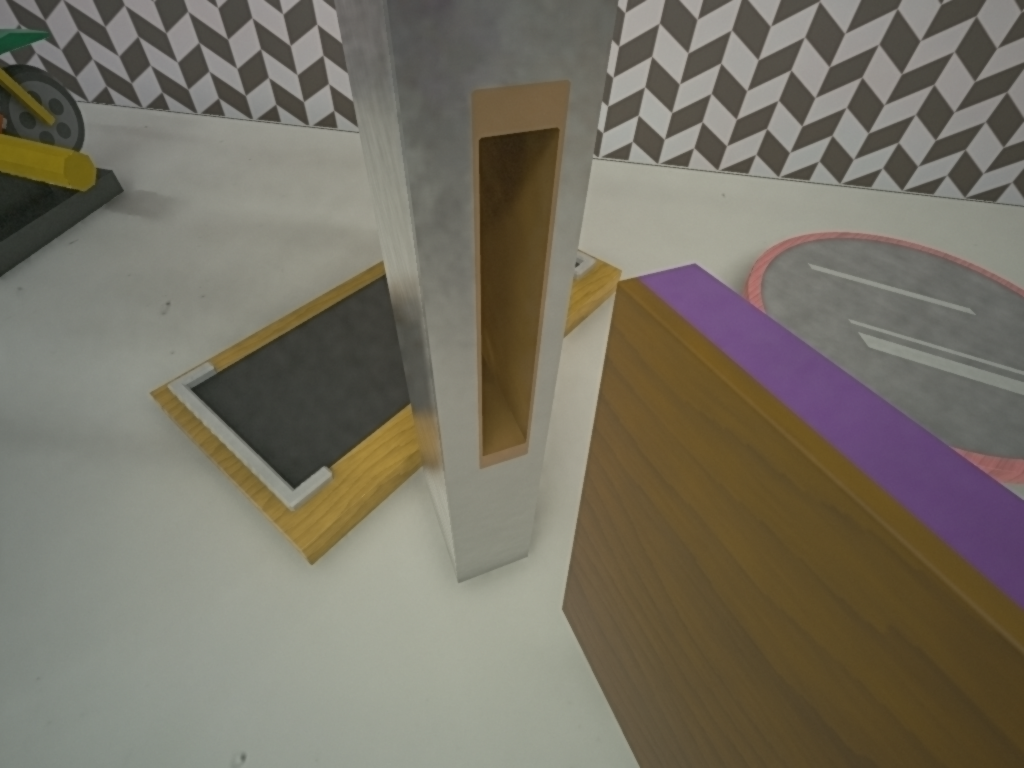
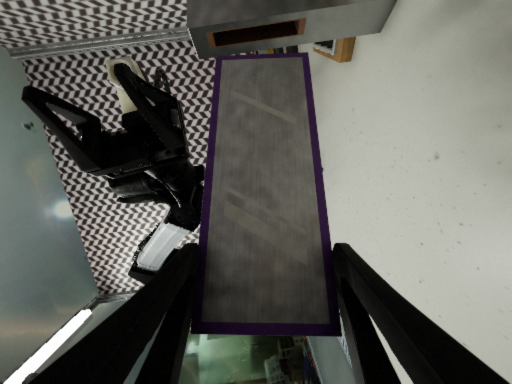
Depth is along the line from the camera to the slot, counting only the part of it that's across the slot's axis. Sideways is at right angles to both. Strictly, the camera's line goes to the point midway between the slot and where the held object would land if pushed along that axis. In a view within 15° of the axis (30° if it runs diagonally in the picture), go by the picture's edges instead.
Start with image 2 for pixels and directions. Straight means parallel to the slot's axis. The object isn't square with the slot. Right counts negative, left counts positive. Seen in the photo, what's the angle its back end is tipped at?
7°
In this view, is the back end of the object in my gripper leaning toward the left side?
Yes
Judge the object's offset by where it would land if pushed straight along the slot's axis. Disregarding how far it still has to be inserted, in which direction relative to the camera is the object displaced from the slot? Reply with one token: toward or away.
toward
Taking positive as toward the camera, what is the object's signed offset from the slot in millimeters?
+2 mm
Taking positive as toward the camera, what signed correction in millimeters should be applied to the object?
-2 mm
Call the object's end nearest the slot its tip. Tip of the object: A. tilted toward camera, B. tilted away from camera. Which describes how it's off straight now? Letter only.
B
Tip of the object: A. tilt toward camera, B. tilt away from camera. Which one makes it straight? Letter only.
A
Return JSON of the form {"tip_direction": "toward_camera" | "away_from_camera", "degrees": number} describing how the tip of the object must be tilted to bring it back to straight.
{"tip_direction": "toward_camera", "degrees": 2}
